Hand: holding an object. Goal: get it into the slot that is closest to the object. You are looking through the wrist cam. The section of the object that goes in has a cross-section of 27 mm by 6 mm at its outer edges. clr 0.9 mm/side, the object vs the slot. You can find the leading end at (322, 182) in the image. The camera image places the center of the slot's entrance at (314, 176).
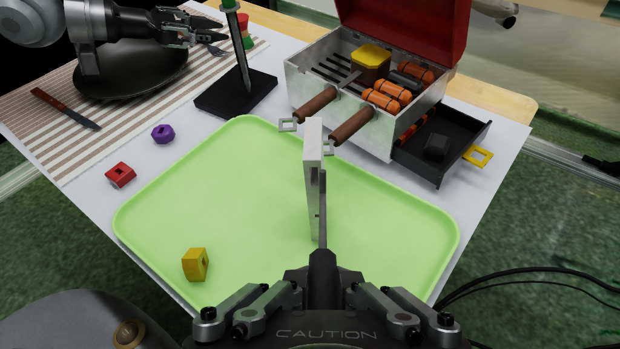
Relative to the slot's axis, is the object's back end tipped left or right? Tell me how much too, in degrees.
0°
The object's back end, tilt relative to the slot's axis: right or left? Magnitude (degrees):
0°
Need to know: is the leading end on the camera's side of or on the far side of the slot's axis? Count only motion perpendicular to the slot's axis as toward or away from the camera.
camera's side
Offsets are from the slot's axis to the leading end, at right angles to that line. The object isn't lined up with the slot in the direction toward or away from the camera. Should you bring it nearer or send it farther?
Farther
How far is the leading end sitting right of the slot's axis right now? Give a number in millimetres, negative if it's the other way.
8.0
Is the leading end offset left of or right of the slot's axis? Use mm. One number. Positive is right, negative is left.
8.0
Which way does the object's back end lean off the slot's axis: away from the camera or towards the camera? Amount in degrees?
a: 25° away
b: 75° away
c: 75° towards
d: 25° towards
d
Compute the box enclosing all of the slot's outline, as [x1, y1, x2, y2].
[309, 167, 318, 186]
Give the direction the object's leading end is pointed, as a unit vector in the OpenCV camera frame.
[0.03, -0.44, 0.90]
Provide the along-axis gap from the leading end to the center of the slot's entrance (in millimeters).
14.3 mm
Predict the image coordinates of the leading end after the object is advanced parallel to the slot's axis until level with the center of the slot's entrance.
(323, 170)
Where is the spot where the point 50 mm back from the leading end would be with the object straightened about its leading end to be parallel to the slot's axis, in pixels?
(321, 232)
